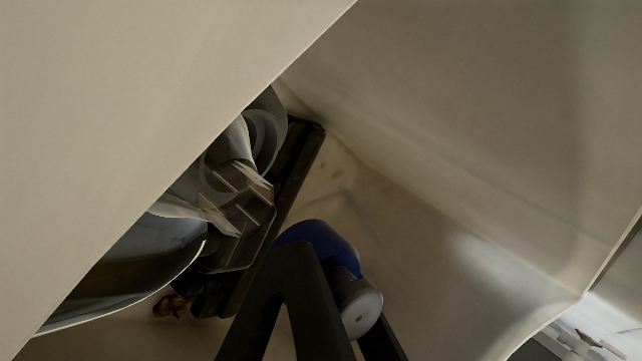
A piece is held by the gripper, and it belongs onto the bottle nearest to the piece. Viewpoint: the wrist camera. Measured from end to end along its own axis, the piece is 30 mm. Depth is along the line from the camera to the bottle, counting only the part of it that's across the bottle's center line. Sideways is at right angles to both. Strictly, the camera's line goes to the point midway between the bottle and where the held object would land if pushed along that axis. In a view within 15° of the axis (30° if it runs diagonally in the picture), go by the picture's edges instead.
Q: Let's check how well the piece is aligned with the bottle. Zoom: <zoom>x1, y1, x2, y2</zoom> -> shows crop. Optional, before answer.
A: <zoom>140, 90, 380, 330</zoom>
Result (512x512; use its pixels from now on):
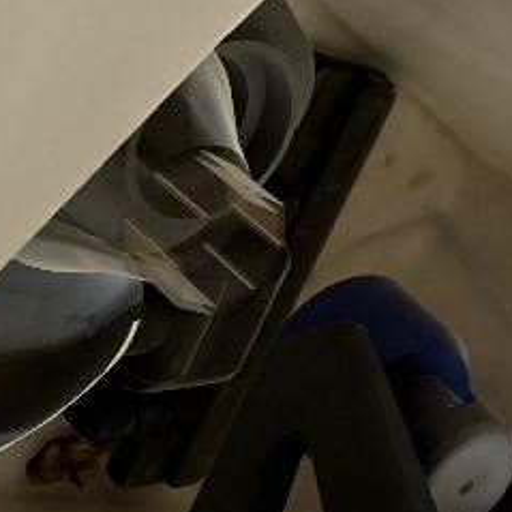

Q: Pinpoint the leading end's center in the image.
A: (343, 352)

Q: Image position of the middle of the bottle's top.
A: (232, 255)

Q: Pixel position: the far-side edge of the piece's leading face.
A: (383, 391)

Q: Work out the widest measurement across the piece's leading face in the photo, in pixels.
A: 181 px

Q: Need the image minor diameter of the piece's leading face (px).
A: 118 px

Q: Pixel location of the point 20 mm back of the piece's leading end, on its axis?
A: (420, 437)

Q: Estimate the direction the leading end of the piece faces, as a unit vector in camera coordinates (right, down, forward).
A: [-0.54, -0.44, 0.72]

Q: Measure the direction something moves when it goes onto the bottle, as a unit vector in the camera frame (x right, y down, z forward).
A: [-0.69, -0.50, 0.52]

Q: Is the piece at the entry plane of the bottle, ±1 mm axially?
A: No

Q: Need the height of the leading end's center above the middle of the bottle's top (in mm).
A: 17 mm

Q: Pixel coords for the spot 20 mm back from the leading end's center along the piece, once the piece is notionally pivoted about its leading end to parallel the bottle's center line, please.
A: (441, 439)

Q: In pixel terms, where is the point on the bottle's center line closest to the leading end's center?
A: (310, 324)

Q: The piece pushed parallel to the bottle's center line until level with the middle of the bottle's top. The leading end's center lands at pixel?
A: (269, 287)

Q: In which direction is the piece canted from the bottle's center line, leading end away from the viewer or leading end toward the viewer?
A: Away

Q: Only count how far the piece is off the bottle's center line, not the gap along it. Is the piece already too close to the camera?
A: No

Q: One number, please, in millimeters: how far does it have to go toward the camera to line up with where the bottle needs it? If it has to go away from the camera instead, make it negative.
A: +13 mm
